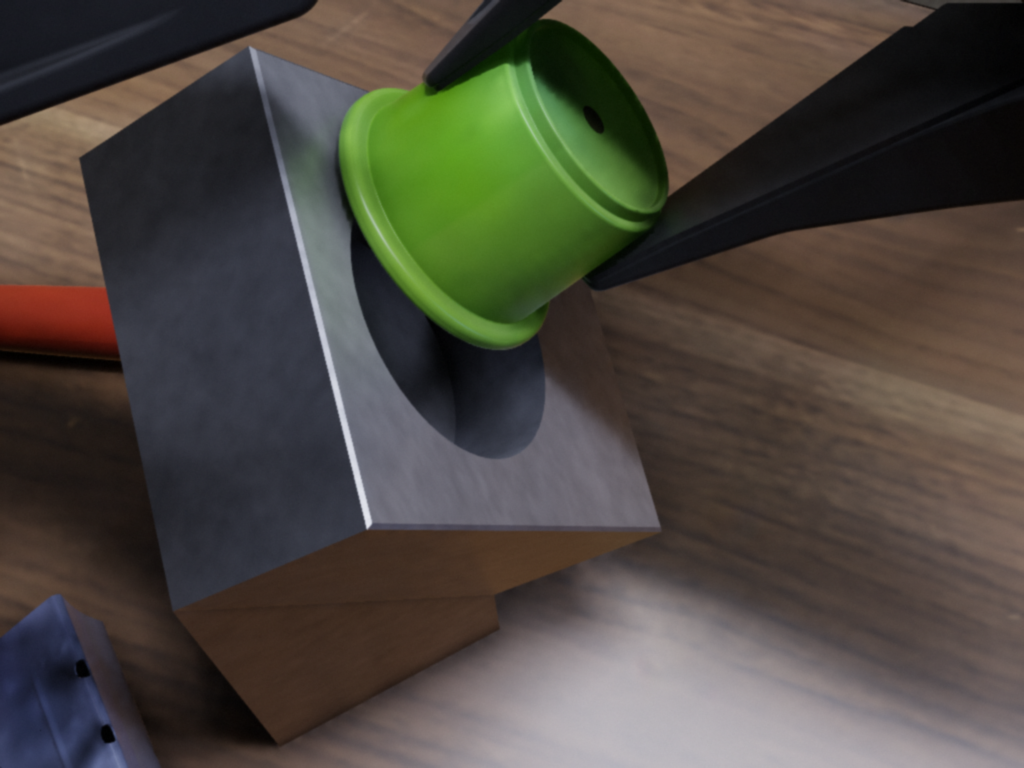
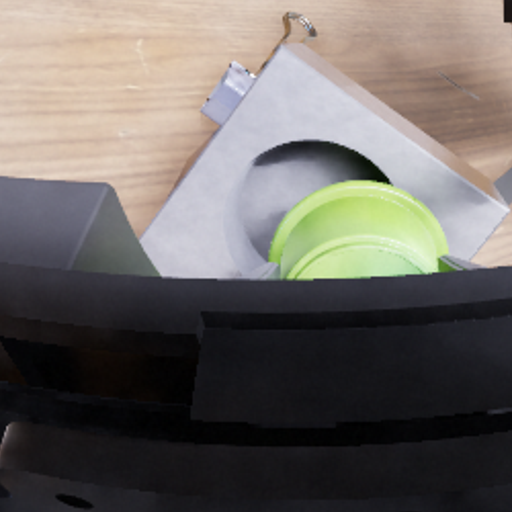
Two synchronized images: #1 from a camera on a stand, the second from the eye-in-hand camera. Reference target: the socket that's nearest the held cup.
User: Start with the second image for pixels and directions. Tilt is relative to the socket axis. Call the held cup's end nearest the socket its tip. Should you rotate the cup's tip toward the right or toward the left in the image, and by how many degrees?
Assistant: Toward the right, 5°

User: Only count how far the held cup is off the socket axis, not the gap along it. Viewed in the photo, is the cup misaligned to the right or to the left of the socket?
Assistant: Right

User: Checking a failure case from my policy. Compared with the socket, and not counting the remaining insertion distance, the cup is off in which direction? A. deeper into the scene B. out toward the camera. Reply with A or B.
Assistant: A

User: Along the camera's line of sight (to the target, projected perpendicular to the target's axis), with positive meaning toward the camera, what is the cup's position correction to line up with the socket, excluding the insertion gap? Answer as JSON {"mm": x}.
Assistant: {"mm": 5.8}
